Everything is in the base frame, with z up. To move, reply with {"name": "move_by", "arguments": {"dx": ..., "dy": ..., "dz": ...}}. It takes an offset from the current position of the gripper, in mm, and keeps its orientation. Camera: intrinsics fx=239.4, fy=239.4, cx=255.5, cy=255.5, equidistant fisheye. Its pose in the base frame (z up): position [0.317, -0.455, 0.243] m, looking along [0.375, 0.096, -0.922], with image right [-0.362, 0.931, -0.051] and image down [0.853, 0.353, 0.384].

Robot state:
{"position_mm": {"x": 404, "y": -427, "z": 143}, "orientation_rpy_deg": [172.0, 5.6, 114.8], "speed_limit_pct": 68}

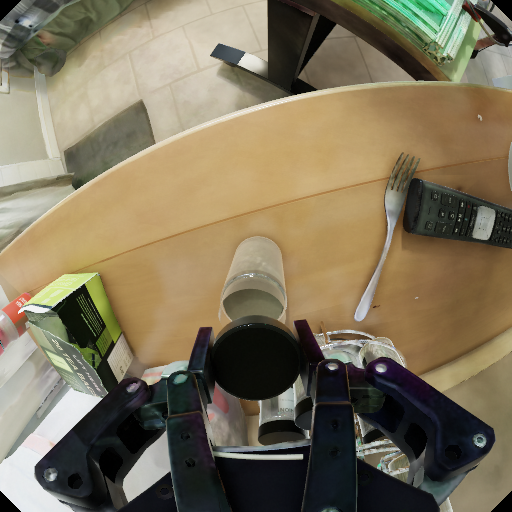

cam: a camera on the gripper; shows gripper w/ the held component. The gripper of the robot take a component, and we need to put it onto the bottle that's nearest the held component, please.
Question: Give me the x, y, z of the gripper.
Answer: {"x": 404, "y": -427, "z": 143}
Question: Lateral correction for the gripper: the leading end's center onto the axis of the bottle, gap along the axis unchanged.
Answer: {"name": "move_by", "arguments": {"dx": -6, "dy": -6, "dz": 0}}
